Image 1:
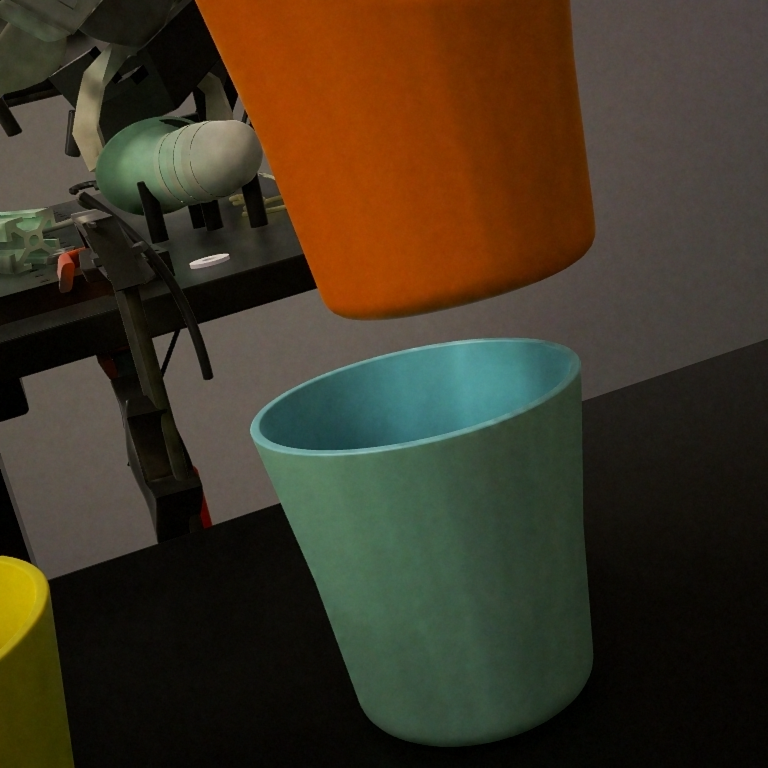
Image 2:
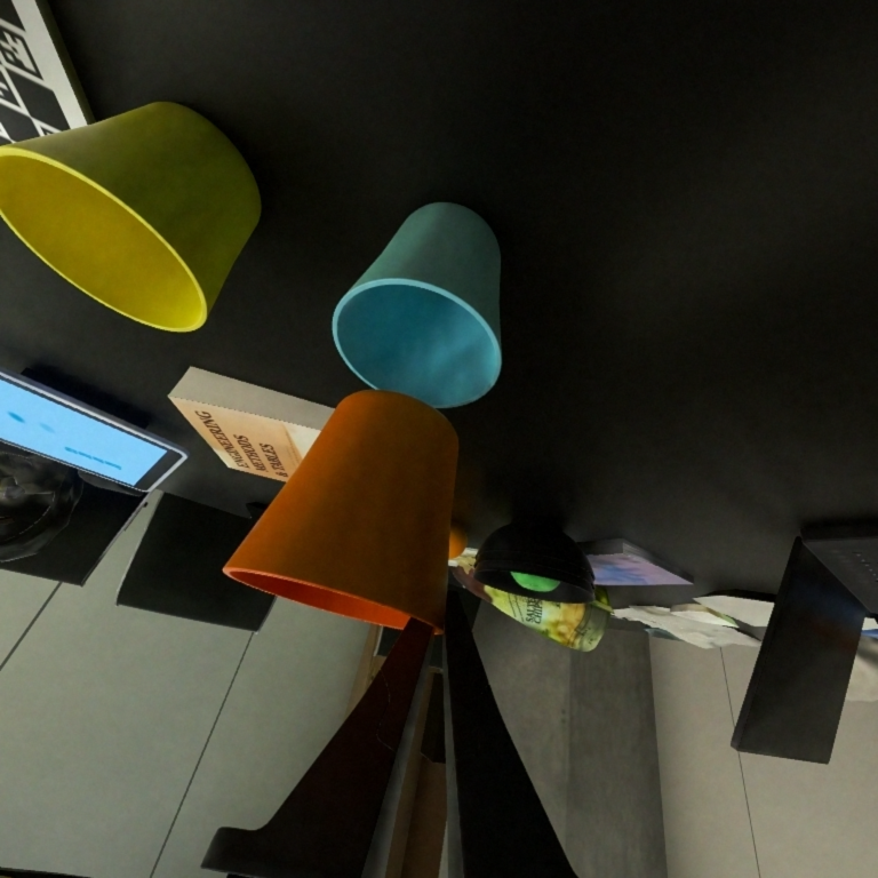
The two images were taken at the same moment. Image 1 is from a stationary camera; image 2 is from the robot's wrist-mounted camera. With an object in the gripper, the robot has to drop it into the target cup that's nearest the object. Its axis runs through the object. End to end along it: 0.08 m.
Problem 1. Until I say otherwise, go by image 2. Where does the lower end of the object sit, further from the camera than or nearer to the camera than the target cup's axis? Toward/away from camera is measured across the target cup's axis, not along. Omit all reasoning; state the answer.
Further
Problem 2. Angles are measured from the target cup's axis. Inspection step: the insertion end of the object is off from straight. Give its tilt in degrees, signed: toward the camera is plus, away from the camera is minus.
-3°
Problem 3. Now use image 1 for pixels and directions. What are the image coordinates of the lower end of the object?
[462, 283]
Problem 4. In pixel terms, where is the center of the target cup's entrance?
[413, 389]
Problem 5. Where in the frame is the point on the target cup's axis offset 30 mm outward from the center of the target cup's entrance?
[386, 266]
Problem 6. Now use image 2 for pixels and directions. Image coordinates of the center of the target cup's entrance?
[415, 356]
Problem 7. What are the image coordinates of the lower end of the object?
[399, 427]
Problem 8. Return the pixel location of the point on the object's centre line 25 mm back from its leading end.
[383, 472]
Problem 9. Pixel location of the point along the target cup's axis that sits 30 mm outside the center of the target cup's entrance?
[398, 408]
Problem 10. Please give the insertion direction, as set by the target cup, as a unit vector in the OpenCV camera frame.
[0.21, -0.84, 0.49]
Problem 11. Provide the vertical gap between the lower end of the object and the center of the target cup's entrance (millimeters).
25.8
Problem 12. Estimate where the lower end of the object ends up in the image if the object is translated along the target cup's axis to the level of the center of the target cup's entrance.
[412, 386]
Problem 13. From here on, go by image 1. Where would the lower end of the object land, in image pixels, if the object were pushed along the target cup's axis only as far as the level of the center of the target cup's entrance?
[484, 395]
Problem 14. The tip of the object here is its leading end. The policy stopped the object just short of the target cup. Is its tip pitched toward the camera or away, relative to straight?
Its tip is pitched toward the camera.
